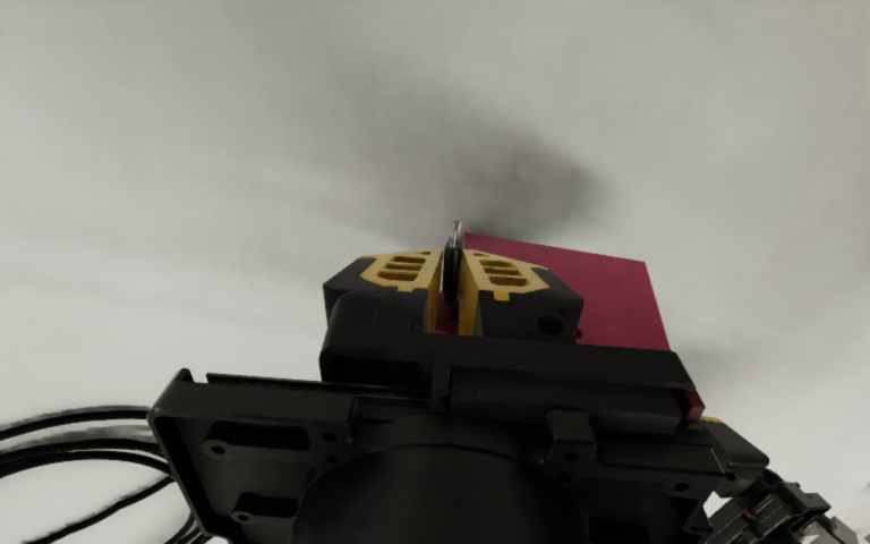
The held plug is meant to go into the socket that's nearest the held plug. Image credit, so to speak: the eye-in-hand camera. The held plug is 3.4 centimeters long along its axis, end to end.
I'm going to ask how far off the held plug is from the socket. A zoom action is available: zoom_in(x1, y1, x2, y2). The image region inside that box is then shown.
zoom_in(360, 190, 520, 350)
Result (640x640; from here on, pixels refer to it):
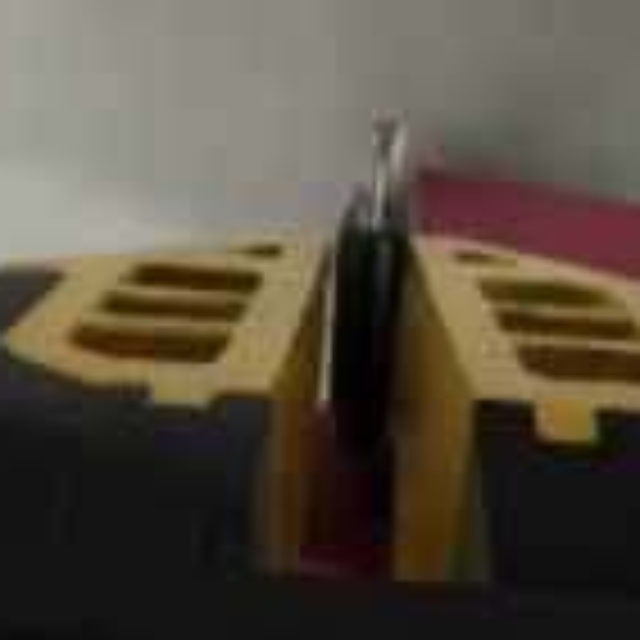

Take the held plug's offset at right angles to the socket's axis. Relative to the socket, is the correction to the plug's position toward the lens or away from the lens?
Toward the lens

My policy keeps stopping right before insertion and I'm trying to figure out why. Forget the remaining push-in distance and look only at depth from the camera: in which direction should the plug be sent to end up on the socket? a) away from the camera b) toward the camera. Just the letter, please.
b

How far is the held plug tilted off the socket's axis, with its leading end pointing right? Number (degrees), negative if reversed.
0
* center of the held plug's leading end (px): (358, 442)
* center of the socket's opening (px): (390, 479)
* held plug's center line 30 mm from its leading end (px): (381, 181)
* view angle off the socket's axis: 52°
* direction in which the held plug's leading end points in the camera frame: [-0.05, 0.82, 0.57]
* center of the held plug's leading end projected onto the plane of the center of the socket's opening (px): (357, 454)
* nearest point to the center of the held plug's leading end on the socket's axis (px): (391, 466)
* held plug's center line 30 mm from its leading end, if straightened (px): (382, 178)
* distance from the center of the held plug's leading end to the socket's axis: 4.9 mm
